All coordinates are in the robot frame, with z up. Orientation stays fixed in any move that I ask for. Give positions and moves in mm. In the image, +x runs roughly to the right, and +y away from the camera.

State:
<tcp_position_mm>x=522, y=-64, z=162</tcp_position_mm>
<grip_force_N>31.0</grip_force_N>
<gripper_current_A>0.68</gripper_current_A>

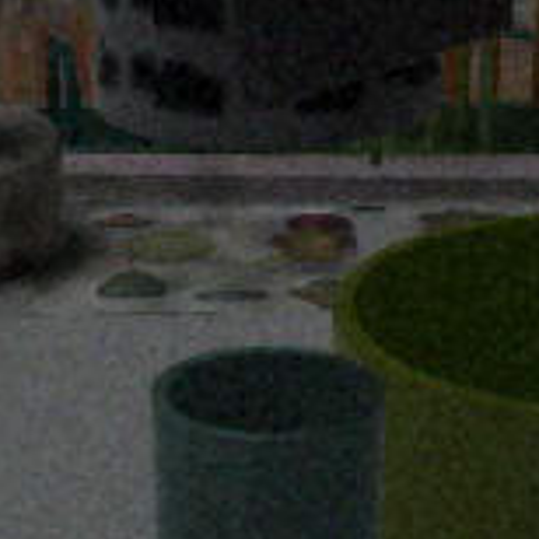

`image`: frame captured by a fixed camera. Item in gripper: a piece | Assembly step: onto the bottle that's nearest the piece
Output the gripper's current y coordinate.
-64 mm
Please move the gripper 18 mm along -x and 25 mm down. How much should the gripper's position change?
x=-18, y=0, z=-25
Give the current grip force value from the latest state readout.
31.0 N
